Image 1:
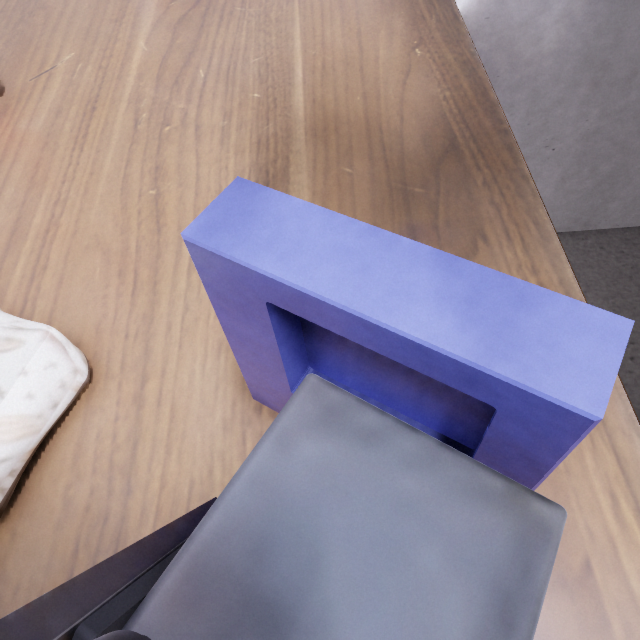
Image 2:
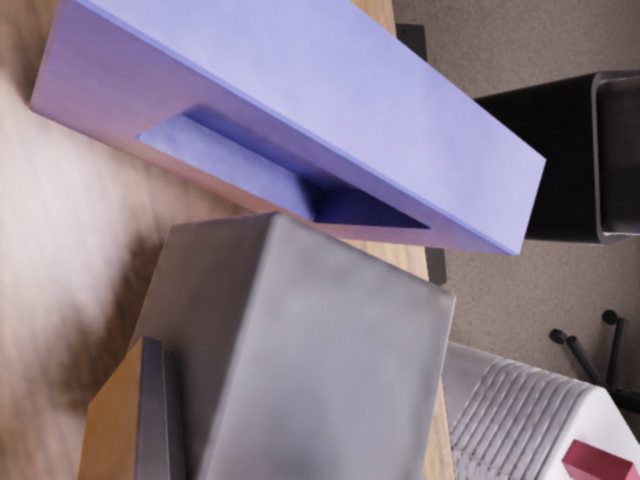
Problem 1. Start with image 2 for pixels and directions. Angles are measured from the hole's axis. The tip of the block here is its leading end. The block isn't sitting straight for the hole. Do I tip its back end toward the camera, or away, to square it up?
Away
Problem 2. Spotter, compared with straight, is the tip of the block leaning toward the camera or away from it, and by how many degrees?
Away from the camera, 5°
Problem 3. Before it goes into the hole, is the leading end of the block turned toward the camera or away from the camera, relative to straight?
away
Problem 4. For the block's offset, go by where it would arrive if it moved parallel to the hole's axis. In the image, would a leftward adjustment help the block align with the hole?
Yes
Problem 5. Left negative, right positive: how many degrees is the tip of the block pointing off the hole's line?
-4°
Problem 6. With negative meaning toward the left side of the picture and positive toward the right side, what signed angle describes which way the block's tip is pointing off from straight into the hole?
-4°
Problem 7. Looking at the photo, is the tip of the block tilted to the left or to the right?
To the left.
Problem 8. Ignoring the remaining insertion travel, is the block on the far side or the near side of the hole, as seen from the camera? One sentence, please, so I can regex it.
It is on the far side.
